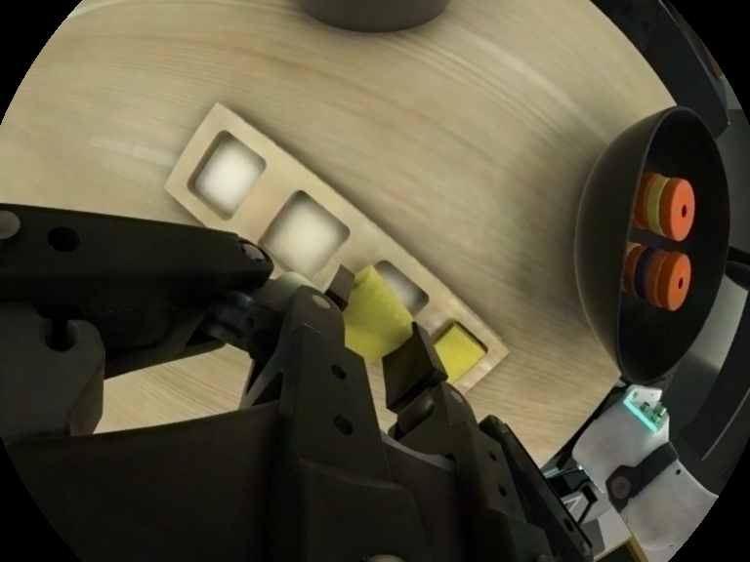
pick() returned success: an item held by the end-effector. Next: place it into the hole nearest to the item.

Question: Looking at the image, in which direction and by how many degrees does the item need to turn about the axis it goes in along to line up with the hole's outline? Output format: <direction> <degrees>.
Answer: counterclockwise 12
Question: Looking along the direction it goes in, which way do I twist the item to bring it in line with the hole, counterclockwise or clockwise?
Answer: Twist it 12° counterclockwise.
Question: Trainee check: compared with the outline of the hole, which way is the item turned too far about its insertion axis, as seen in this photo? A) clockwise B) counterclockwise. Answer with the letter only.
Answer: A
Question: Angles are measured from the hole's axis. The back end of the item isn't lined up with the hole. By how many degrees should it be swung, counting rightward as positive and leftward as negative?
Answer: +6°
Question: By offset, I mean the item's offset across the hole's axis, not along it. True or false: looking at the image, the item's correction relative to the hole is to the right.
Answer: True
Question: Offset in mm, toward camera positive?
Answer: 5.9 mm
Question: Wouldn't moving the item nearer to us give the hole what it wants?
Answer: No
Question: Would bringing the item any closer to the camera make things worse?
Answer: Yes
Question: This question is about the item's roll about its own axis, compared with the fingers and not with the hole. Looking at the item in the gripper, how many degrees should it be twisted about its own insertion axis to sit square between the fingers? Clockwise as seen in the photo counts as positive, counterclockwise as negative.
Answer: -14°
